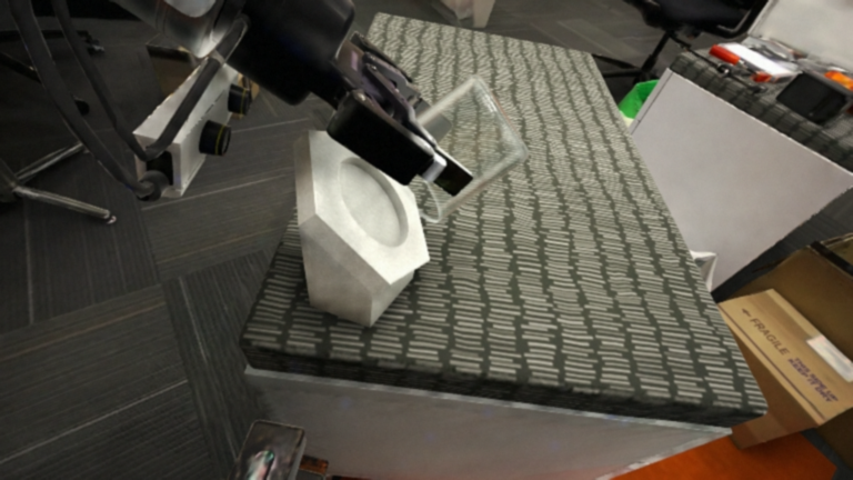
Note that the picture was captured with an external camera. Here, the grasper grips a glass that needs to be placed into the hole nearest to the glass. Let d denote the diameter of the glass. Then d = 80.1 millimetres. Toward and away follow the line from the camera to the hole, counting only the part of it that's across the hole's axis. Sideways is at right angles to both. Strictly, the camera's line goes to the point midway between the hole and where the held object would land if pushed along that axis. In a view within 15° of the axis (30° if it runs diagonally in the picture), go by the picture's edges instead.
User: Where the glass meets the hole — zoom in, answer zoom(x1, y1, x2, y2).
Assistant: zoom(260, 40, 570, 350)
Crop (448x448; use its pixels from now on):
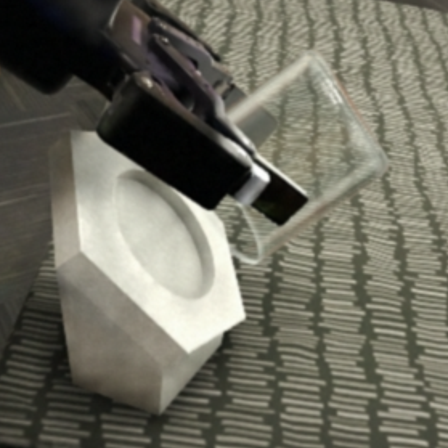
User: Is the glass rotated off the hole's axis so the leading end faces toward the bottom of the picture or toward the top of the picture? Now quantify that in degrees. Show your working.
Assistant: Leading end at (218, 205)
50 mm back along its center line: (289, 154)
If it were straight, that would be at (289, 159)
The difference has a component of 4.7 px toward the top of the picture
At about 1.87 px/mm, that's 4.7 / 1.87 = 2.5 mm
Its rear end leans asin(2.5 / 50) = 3° that way, so its leading end points toward the bottom of the picture
Answer: Down, 3°
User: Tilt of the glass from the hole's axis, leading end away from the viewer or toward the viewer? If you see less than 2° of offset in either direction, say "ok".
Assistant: Toward
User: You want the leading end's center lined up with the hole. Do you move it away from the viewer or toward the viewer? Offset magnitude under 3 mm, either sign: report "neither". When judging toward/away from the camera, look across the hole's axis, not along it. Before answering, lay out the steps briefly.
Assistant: Leading end at (218, 205), hole at (167, 233)
Gap along the axis ≈ 30.0 mm
Pushed straight in, it lands at (179, 230)
Its miss has a component of 11.4 px away from the viewer
Scale that way ≈ 0.82 px/mm
Offset = 11.4 / 0.82 = 13.9 mm
Answer: Toward
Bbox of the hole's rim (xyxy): [112, 169, 214, 299]
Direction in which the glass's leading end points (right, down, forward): [-0.79, 0.51, 0.33]
